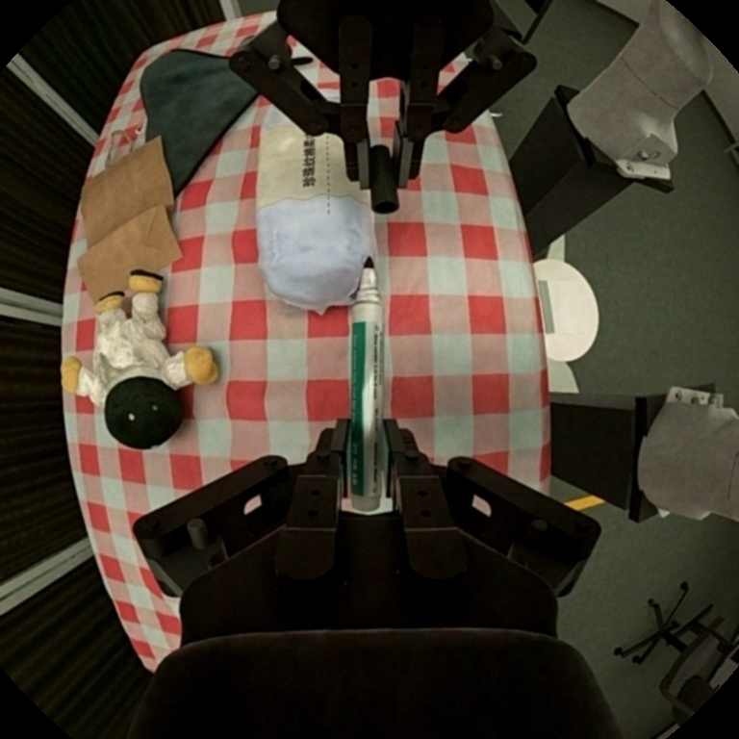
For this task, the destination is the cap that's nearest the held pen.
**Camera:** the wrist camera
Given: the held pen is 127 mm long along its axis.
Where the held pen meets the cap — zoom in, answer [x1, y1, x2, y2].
[250, 160, 440, 350]
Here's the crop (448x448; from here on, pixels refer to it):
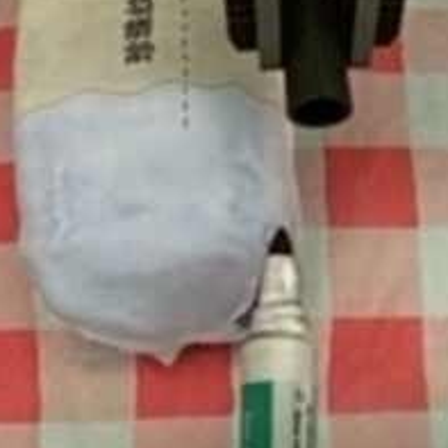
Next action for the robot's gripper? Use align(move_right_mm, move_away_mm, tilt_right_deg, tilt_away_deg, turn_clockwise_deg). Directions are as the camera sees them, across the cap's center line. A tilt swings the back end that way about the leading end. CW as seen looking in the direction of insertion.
align(11.2, 8.0, 5, 1, 0)
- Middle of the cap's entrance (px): [320, 112]
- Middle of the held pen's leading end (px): [281, 228]
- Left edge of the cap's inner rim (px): [293, 115]
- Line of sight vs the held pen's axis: 68°
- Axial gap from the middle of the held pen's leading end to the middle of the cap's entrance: 33 mm
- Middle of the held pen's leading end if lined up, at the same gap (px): [333, 236]
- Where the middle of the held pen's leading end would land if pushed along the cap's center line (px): [270, 100]
